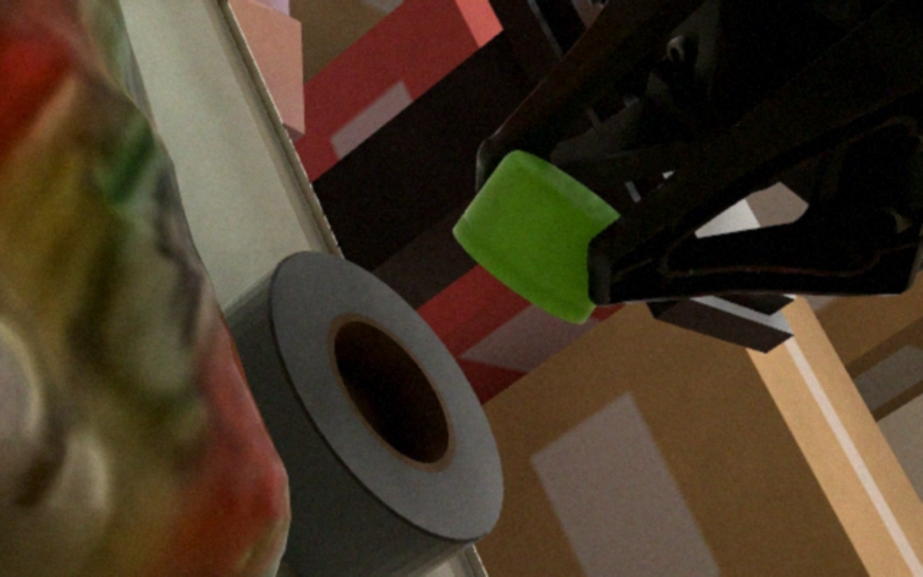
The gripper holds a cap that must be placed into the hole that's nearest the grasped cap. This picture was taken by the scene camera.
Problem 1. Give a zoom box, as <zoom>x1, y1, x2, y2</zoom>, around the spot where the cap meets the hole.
<zoom>160, 50, 640, 530</zoom>
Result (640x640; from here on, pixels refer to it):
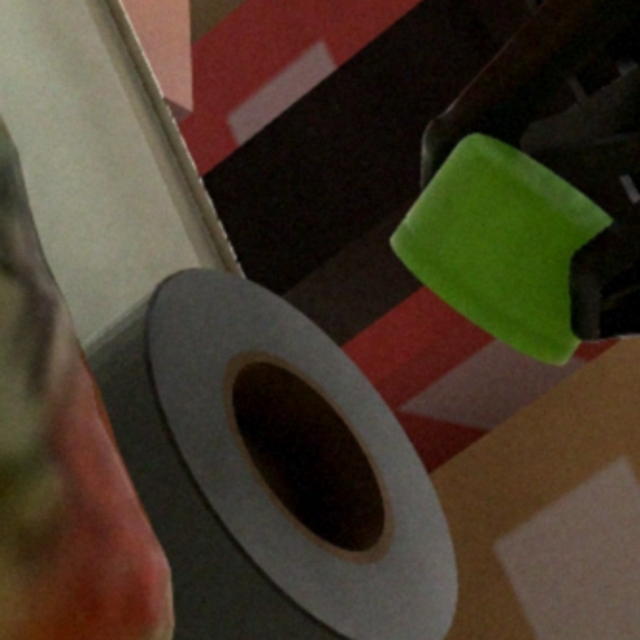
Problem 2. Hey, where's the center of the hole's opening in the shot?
(310, 455)
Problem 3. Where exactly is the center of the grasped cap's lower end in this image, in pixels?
(476, 302)
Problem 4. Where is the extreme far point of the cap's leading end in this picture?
(498, 292)
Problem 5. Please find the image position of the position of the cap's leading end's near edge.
(453, 312)
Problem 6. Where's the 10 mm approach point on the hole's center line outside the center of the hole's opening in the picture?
(360, 418)
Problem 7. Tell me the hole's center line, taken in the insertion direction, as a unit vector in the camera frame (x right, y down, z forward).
[-0.74, 0.55, 0.39]
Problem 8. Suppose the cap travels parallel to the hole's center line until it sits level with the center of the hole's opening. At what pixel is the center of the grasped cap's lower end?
(287, 440)
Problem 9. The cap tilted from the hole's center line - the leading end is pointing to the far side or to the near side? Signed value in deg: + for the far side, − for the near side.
-9
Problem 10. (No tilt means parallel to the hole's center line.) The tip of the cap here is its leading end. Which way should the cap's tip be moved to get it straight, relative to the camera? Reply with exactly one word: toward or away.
away
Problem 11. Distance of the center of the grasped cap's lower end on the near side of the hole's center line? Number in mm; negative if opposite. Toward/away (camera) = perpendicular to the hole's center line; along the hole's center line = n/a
3
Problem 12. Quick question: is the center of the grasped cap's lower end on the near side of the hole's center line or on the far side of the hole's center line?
Near side
